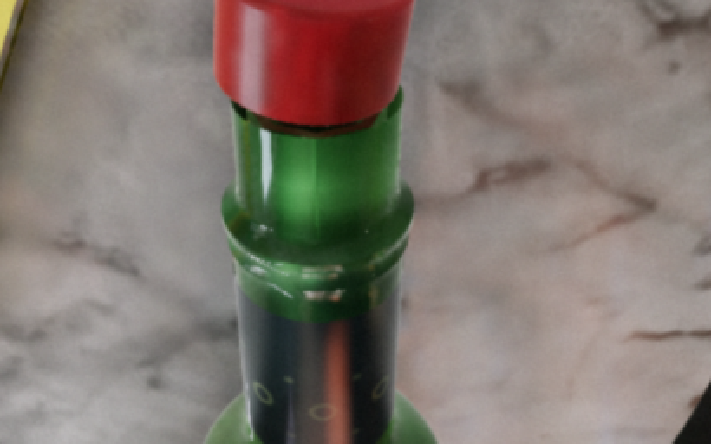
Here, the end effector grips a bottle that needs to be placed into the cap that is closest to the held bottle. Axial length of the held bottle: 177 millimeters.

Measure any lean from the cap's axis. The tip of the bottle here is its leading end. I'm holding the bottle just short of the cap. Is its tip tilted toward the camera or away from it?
Away from the camera.
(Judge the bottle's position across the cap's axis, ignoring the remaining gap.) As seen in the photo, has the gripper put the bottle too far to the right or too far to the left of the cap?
It has put it too far to the right.
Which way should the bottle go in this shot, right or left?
It should go left.
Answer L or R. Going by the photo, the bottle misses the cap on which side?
R
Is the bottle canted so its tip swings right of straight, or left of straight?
Left
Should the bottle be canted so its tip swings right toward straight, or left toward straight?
Right
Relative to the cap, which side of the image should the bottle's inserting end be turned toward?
Right
